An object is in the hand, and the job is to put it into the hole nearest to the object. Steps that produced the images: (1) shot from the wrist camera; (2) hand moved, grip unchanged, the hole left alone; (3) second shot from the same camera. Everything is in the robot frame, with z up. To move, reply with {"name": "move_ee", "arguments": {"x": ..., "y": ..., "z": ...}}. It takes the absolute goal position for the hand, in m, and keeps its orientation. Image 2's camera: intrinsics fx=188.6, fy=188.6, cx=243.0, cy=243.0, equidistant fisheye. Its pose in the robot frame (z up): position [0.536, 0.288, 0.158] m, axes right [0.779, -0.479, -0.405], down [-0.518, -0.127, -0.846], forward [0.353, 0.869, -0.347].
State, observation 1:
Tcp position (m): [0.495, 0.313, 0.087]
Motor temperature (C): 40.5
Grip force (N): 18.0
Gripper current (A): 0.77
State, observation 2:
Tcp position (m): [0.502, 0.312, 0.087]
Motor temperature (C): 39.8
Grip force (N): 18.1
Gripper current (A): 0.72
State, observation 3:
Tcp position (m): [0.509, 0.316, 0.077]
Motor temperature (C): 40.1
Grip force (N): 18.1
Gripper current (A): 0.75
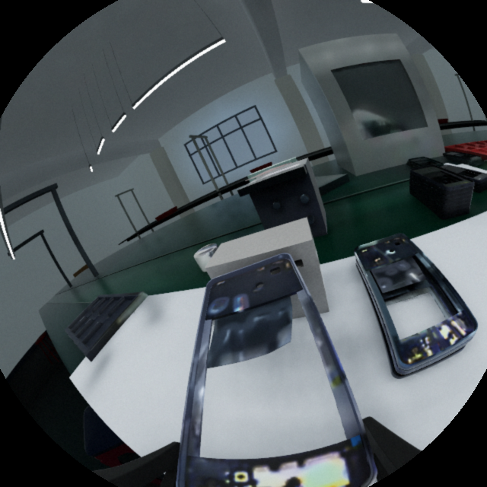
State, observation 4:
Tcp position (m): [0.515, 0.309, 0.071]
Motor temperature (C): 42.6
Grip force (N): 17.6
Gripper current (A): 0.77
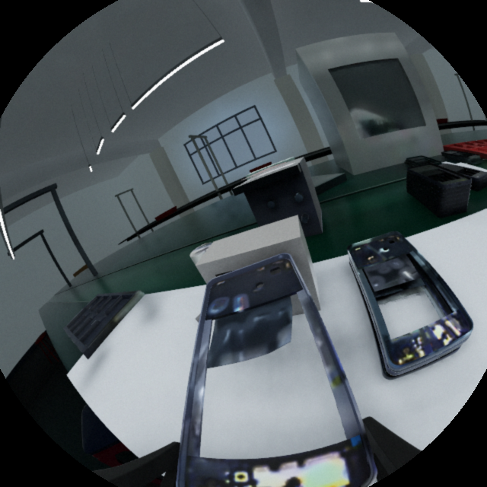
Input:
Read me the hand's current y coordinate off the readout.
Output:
0.309
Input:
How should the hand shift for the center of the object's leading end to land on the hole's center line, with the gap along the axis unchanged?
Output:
{"name": "move_ee", "arguments": {"x": 0.513, "y": 0.311, "z": 0.063}}
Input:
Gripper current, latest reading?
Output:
0.77 A
